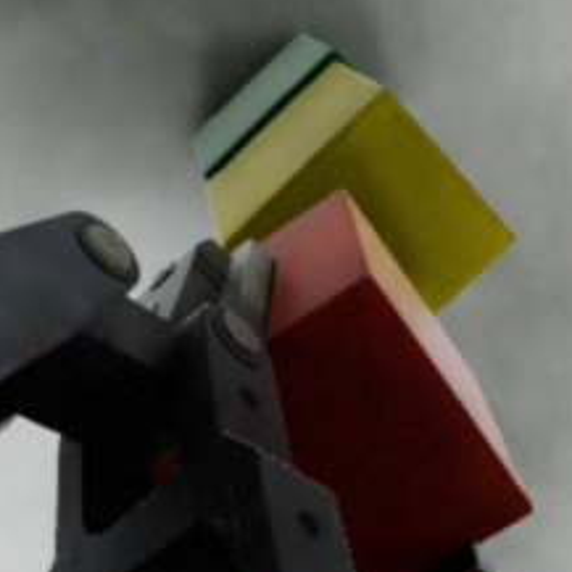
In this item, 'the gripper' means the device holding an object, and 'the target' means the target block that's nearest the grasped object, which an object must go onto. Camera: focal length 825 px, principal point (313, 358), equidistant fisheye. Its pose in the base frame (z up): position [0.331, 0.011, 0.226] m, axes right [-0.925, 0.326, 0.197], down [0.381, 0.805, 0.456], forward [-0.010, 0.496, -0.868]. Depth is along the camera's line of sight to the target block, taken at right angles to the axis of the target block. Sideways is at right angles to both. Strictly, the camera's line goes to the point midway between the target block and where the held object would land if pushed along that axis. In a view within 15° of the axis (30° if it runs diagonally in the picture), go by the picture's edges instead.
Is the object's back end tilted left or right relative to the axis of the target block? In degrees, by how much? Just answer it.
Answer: Left, 7°

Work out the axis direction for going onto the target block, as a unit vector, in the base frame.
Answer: [0.00, 0.00, -1.00]

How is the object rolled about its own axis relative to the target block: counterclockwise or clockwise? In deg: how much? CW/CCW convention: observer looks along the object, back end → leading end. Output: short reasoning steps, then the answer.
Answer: Across its leading end, its midline runs from (214, 413) to (412, 284)
Matched to the target block, that would run from (225, 423) to (402, 271)
So it's rolled about 8° clockwise
=> Clockwise, 8°

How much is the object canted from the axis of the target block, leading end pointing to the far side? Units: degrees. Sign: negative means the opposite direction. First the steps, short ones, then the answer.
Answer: Leading end at (310, 350)
30 mm back along its center line: (316, 426)
If it were straight, that would be at (344, 429)
The difference has a component of 15.0 px to the near side
At about 4.84 px/mm, that's 15.0 / 4.84 = 3.1 mm
Its back end leans asin(3.1 / 30) = 6° that way, so its leading end points to the far side
=> 6

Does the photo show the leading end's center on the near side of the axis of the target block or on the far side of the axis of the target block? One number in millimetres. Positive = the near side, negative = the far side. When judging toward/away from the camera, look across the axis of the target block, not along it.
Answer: -3.6

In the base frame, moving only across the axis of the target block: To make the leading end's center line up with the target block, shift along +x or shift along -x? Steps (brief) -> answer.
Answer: Move right ≈ 23.8 mm, along [-0.99, -0.17, 0.00]
Move to the far side ≈ -3.6 mm, along [-0.17, 0.99, 0.00]
x: 23.8 × -0.99 + -3.6 × -0.17 = -23.0 mm
=> -x

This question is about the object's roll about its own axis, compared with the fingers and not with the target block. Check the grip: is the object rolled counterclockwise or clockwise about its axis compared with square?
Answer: Clockwise

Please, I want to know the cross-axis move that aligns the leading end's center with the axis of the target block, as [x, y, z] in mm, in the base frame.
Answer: [-22.9, -7.5, 0.0]
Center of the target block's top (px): (376, 242)
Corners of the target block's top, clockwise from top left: (218, 247), (386, 86), (519, 240), (366, 381)
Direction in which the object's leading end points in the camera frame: [-0.04, -0.44, 0.90]
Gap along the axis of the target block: 20.8 mm
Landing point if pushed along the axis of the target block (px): (292, 309)
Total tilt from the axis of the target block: 9°
